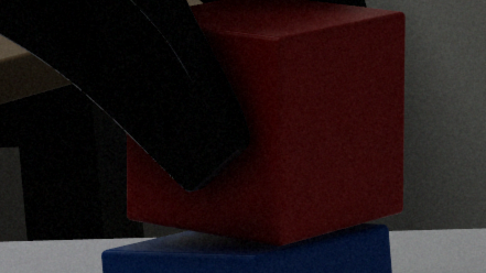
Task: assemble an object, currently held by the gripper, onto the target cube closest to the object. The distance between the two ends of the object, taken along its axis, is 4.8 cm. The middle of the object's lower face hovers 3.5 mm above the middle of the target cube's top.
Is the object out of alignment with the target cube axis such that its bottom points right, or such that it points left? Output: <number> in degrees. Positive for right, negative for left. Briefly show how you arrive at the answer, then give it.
Bottom at [265, 216]
30 mm back along its center line: [265, 91]
If it were straight, that would be at [254, 90]
The difference has a component of 10.8 px right
At about 4.28 px/mm, that's 10.8 / 4.28 = 2.5 mm
Its upper end leans asin(2.5 / 30) = 5° that way, so its bottom points left
Final answer: -5
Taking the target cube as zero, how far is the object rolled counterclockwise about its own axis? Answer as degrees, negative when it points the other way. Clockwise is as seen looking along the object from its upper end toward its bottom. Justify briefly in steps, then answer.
Across its bottom, its midline runs from [189, 204] to [344, 230]
Matched to the target cube, that would run from [191, 203] to [342, 230]
So it's rolled about 2° counterclockwise
Final answer: 2
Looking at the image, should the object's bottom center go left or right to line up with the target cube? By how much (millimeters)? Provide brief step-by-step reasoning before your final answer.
Bottom at [265, 216], target cube at [244, 236]
Gap along the axis ≈ 3.5 mm
Pushed straight on, it lands at [266, 231]
Its miss has a component of 22.5 px right
Scale that way ≈ 4.27 px/mm
Offset = 22.5 / 4.27 = 5.3 mm
Final answer: Left, 5.3 mm
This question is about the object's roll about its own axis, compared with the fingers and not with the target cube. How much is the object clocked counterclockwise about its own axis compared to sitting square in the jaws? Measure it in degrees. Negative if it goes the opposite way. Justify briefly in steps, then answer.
Across its bottom, its midline runs from [189, 204] to [344, 230]
Square in the fingers, that would run from [190, 203] to [343, 230]
So it's rolled about 1° counterclockwise
Final answer: 1
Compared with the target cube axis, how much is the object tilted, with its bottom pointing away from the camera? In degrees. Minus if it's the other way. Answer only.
5
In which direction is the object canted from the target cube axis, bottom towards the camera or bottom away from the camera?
Away
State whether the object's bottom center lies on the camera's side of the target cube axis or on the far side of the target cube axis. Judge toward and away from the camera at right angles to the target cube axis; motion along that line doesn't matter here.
Far side
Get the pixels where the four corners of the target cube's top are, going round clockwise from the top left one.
[97, 250], [233, 218], [391, 223], [256, 256]
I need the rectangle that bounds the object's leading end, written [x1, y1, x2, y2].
[124, 188, 405, 248]
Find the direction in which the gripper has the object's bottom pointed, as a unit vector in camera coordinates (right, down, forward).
[0.01, 0.98, 0.20]
